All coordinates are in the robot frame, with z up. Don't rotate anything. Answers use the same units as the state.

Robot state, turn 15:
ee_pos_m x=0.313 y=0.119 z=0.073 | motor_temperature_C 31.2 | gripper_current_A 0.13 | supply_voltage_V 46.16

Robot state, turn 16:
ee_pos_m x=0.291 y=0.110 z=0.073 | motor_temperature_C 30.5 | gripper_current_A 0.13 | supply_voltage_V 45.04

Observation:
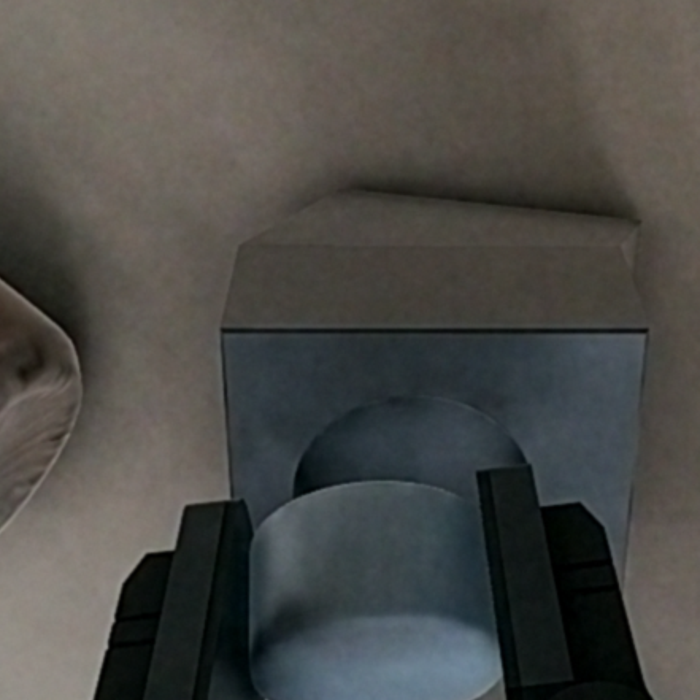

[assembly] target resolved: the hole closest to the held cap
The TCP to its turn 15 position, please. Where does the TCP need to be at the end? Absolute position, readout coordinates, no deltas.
x=0.313 y=0.119 z=0.073
